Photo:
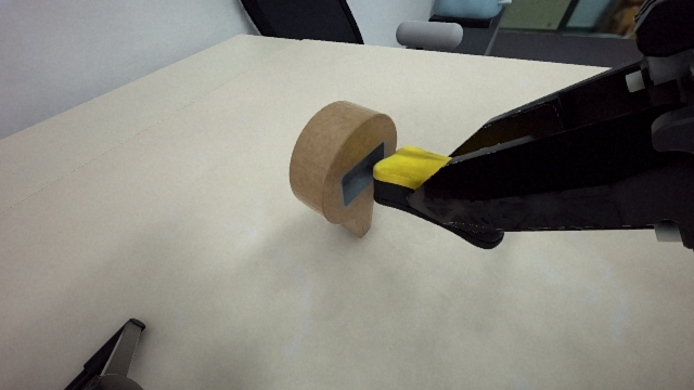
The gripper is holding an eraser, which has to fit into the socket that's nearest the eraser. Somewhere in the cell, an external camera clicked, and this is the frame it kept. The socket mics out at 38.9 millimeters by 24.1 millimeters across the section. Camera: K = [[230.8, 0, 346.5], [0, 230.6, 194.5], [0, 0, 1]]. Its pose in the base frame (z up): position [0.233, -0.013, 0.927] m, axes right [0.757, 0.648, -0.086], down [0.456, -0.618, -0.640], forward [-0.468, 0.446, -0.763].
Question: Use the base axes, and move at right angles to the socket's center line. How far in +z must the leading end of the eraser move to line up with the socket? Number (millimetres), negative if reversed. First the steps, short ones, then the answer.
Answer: Move down in the image ≈ 7.3 mm, along [0.00, -0.77, -0.64]
Move away from the camera ≈ -10.9 mm, along [0.00, 0.64, -0.77]
z: 7.3 × -0.64 + -10.9 × -0.77 = 3.7 mm
Answer: 3.7
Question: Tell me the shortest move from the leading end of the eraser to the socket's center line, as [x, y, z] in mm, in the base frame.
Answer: [0.0, -12.6, 3.8]
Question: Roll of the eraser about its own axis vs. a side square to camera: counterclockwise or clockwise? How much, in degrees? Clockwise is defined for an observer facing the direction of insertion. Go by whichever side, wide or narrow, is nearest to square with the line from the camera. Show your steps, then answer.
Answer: Across its leading end, its midline runs from (387, 186) to (387, 154)
Square to the camera, that would run from (381, 188) to (393, 153)
So it's rolled about 34° counterclockwise
Answer: counterclockwise, 34 degrees
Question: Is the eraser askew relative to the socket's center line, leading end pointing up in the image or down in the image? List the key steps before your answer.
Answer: Leading end at (387, 171)
20 mm back along its center line: (417, 181)
If it were straight, that would be at (416, 185)
The difference has a component of 4.3 px up in the image
At about 1.81 px/mm, that's 4.3 / 1.81 = 2.4 mm
Its back end leans asin(2.4 / 20) = 7° that way, so its leading end points down in the image
Answer: down
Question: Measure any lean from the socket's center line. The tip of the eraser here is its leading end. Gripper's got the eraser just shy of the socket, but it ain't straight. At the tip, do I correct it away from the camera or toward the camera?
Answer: Toward
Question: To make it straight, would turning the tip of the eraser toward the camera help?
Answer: Yes
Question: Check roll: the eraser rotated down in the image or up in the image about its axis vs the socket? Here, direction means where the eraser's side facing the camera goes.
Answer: up
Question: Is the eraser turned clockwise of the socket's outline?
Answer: Yes.
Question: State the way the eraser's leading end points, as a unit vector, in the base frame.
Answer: [-0.98, 0.00, -0.19]
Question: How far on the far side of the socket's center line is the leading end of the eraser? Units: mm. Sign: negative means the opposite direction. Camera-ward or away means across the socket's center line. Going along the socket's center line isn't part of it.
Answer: 10.9
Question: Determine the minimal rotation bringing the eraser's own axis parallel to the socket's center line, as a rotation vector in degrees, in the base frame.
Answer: [0, 11, 0]
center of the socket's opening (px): (364, 174)
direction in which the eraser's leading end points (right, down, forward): [-0.72, -0.33, 0.61]
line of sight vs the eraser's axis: 60 degrees
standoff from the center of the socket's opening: 7.2 mm
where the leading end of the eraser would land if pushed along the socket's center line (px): (377, 166)
